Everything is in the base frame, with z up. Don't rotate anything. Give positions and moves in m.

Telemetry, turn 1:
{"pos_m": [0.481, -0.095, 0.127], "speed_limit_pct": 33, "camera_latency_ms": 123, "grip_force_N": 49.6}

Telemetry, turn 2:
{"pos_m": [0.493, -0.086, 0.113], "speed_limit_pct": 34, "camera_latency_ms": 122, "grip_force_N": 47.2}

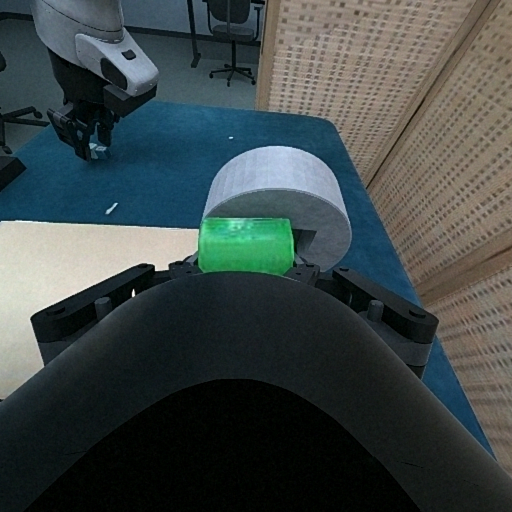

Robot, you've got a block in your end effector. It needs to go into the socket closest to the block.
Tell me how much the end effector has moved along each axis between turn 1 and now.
[0.012, 0.009, -0.014]

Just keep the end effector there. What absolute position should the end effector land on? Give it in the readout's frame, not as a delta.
[0.493, -0.086, 0.113]
